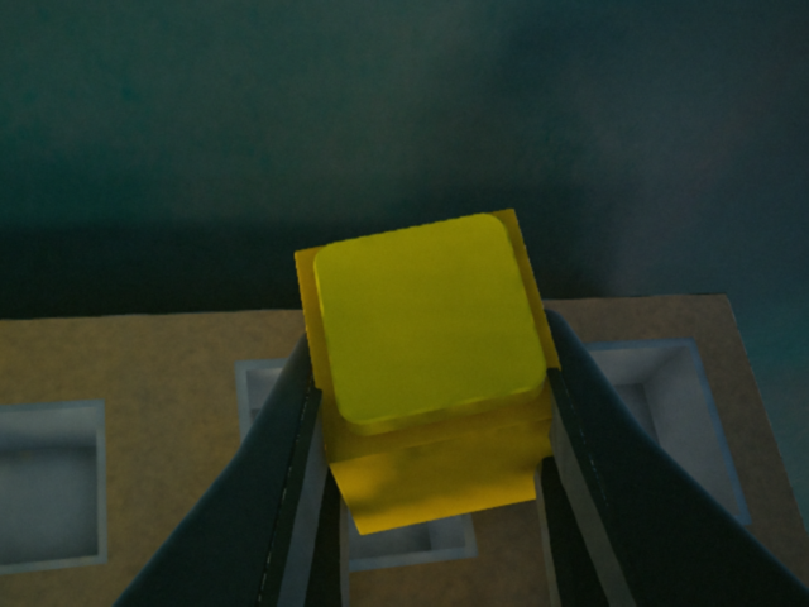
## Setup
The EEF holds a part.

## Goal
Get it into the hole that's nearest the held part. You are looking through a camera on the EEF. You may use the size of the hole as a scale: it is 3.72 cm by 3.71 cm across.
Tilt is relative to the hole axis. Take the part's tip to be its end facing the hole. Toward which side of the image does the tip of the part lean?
Right
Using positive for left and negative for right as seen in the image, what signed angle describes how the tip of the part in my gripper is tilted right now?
-17.0°
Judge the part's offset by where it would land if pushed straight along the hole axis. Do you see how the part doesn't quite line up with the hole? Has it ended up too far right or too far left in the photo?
It's ended up too far right.
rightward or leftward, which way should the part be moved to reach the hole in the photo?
leftward
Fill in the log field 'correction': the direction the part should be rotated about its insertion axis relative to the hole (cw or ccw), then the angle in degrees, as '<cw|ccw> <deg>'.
cw 1.9
